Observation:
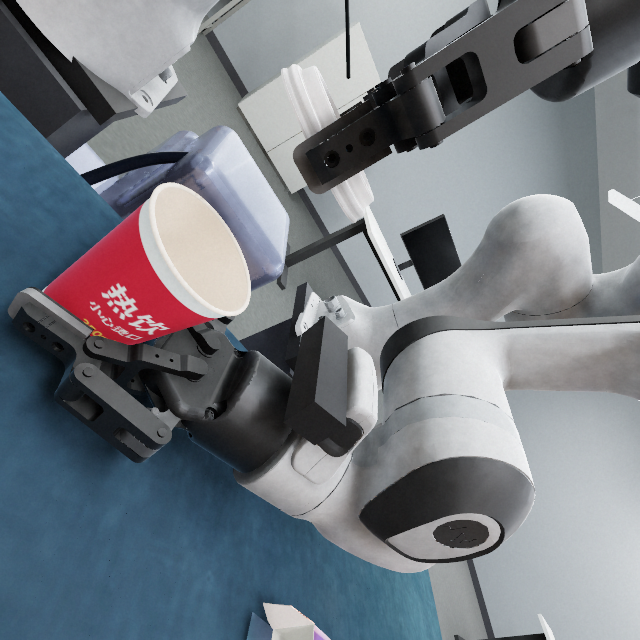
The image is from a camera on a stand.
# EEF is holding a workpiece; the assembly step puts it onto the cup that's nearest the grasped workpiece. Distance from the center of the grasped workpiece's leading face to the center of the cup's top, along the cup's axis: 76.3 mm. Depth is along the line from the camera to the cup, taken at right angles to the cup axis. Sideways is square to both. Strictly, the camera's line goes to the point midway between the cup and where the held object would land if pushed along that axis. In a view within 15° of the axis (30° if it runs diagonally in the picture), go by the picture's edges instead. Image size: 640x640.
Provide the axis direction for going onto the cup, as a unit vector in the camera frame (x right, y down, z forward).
[-0.88, 0.37, 0.30]

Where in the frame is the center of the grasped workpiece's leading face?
(322, 151)

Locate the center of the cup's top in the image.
(209, 249)

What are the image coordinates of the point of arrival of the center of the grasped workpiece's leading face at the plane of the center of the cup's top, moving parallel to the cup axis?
(210, 216)

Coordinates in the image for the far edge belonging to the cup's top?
(233, 233)

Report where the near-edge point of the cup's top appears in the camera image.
(175, 272)

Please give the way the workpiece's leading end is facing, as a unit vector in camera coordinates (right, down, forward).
[-0.88, 0.37, 0.29]

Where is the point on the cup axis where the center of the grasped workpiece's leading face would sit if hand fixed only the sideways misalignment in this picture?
(331, 183)

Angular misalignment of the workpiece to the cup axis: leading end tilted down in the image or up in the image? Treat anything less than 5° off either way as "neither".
neither

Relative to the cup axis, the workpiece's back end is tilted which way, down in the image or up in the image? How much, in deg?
0°

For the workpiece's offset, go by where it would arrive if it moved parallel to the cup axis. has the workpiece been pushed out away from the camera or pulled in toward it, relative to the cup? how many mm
pushed out away from the camera, 24 mm

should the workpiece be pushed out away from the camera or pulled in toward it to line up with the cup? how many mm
pulled in toward the camera, 24 mm
